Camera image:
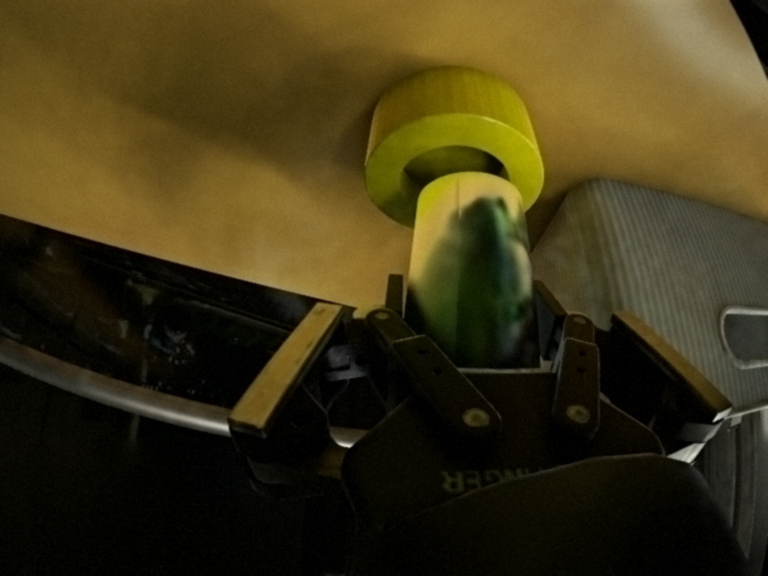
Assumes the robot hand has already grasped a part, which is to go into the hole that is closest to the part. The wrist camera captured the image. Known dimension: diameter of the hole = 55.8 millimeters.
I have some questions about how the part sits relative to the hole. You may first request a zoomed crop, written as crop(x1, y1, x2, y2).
crop(280, 60, 600, 380)
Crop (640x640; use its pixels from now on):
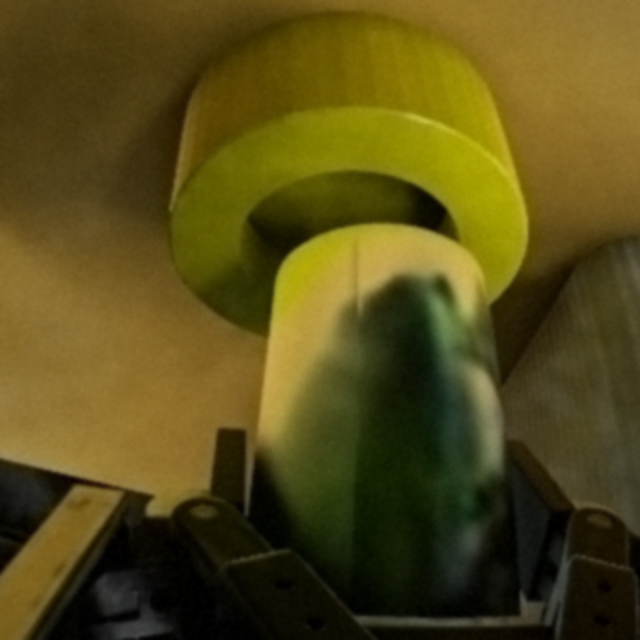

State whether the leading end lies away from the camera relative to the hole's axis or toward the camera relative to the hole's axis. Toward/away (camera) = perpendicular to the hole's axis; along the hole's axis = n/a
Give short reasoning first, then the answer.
Leading end at [379, 272], hole at [349, 253]
Gap along the axis ≈ 4.7 mm
Pushed straight in, it lands at [378, 258]
Its miss has a component of 7.1 px away from the camera
Scale that way ≈ 2.6 px/mm
Offset = 7.1 / 2.6 = 2.7 mm
Final answer: Away

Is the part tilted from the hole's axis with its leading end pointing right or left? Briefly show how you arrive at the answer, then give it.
Leading end at [379, 272]
50 mm back along its center line: [381, 469]
If it were straight, that would be at [390, 456]
The difference has a component of 8.1 px left
At about 4.54 px/mm, that's 8.1 / 4.54 = 1.8 mm
Its tail end leans asin(1.8 / 50) = 2° that way, so its leading end points right
Final answer: Right

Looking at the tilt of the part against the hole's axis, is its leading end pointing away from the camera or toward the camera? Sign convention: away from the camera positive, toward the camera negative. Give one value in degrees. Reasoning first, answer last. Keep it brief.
If it were straight, the part would be seen about 50° from end-on
It's seen about 60° from end-on
Its tail end leans 60 - 50 = 10° away from the camera, so its leading end points toward the camera
Final answer: -10

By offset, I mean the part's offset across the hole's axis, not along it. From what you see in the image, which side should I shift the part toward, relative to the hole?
The left

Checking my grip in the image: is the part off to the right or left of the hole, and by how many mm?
Right, 7.3 mm
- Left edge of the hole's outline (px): [239, 260]
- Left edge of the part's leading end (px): [283, 275]
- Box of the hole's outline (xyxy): [238, 170, 459, 318]
